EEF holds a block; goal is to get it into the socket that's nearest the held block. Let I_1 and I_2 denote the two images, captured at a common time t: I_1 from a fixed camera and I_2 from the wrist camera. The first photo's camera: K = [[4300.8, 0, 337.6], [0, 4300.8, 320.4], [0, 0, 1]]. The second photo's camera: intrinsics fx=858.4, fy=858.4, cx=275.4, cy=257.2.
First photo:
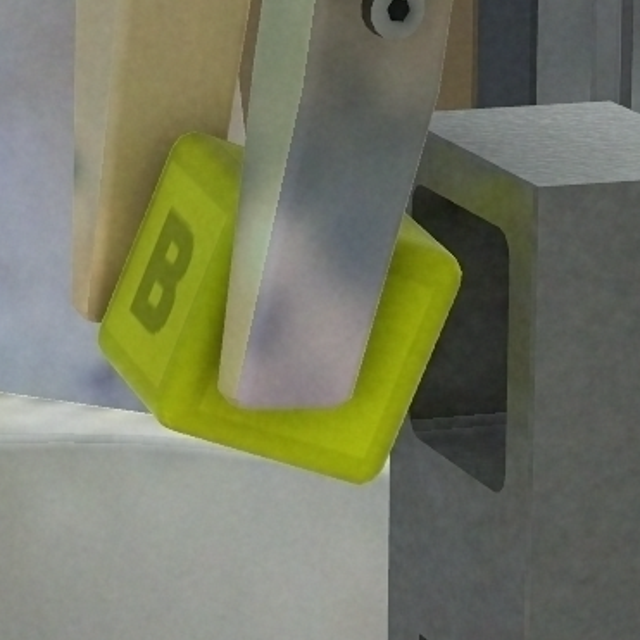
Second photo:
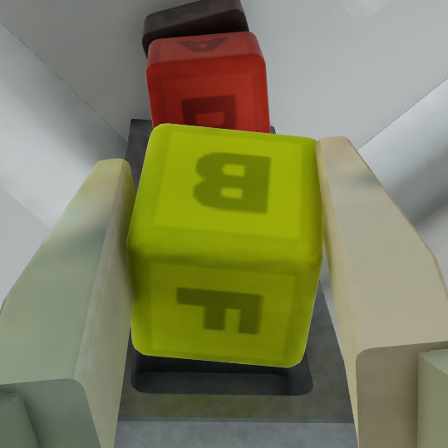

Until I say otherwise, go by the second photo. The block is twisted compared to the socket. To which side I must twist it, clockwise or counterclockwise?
Counterclockwise

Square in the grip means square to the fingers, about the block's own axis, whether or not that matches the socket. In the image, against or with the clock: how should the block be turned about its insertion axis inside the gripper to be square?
against the clock

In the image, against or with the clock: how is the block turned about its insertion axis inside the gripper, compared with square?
with the clock

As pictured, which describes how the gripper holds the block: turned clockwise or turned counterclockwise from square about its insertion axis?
It's held turned clockwise from square.

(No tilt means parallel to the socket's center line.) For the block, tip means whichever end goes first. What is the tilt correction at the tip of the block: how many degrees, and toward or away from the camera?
21° toward the camera

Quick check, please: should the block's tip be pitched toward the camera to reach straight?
Yes

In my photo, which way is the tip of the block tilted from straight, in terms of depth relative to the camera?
Away from the camera
